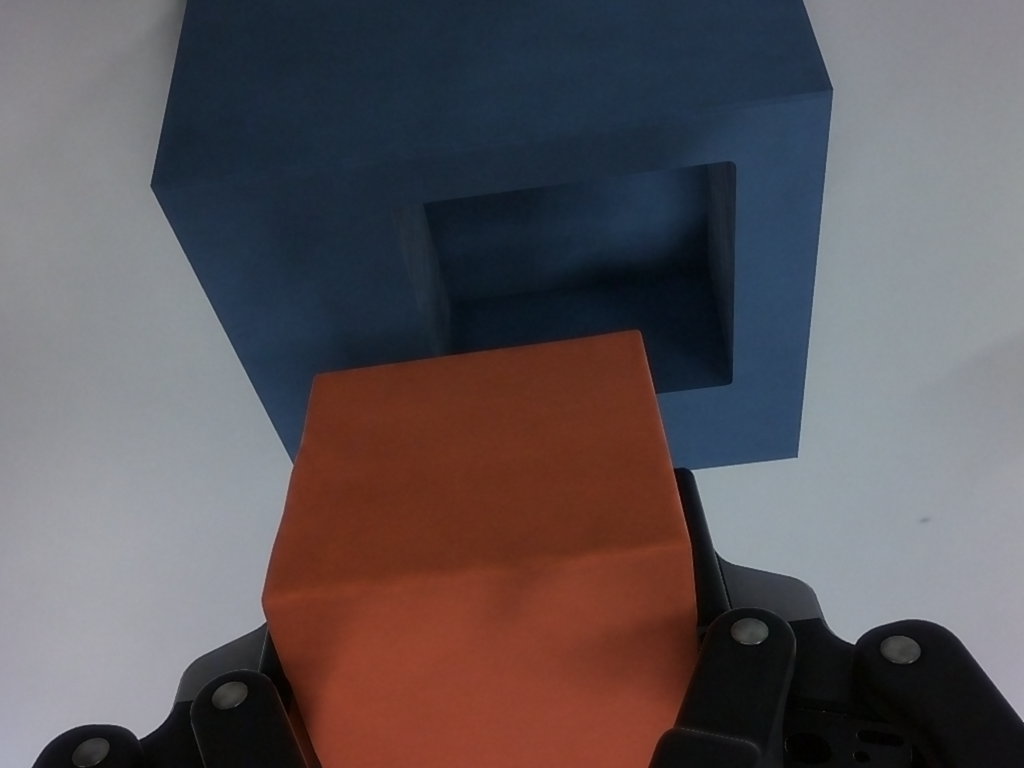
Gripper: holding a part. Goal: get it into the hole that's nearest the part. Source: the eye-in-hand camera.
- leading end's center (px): (501, 486)
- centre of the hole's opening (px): (577, 305)
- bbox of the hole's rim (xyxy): [388, 159, 736, 419]
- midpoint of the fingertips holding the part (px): (496, 521)
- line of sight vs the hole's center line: 48.7°
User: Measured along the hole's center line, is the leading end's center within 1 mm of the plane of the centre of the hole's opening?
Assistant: no
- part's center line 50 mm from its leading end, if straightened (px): (514, 738)
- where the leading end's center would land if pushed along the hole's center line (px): (495, 377)
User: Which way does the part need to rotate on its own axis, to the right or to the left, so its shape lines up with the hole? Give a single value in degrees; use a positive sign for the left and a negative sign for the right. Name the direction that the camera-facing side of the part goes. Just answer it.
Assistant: 0.3
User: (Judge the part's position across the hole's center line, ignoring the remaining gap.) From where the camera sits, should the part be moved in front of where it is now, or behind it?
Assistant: in front
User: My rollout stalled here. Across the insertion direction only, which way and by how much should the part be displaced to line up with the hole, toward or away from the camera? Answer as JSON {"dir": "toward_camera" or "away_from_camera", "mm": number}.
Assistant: {"dir": "toward_camera", "mm": 20.6}
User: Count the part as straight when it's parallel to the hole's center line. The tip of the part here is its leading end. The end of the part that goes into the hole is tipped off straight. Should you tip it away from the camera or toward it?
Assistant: toward
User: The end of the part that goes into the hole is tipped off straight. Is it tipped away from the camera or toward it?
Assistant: away
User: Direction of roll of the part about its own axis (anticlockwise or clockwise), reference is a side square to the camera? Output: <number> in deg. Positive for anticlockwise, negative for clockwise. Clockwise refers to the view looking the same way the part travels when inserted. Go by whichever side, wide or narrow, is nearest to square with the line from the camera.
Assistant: 7.2
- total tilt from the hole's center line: 20.3°
